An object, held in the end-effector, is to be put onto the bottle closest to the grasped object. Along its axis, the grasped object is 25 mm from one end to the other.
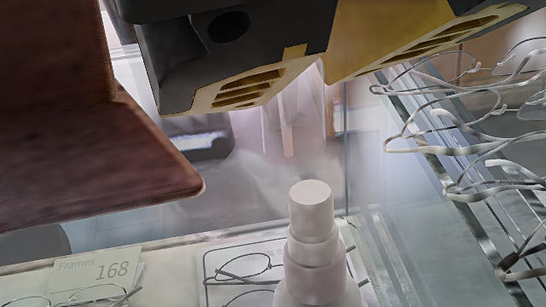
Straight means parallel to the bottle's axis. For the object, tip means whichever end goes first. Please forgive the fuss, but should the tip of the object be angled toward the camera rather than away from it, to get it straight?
Yes

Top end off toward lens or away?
toward

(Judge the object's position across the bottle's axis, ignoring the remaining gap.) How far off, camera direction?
3.2 mm too close to the camera.

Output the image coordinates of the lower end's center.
(294, 144)

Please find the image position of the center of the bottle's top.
(310, 191)

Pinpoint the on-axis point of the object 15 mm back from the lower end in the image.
(291, 95)

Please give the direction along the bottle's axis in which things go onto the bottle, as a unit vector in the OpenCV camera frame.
[0.08, 0.82, 0.56]

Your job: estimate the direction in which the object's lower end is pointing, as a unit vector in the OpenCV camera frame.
[0.06, 0.79, 0.61]

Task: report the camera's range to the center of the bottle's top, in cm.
18.1 cm

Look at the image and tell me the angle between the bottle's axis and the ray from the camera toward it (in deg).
52.3°

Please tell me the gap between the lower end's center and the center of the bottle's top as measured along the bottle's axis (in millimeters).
18.2 mm

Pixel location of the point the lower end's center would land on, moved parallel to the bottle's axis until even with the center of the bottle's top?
(298, 199)

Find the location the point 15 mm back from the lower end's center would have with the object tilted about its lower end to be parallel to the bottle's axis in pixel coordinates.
(290, 94)
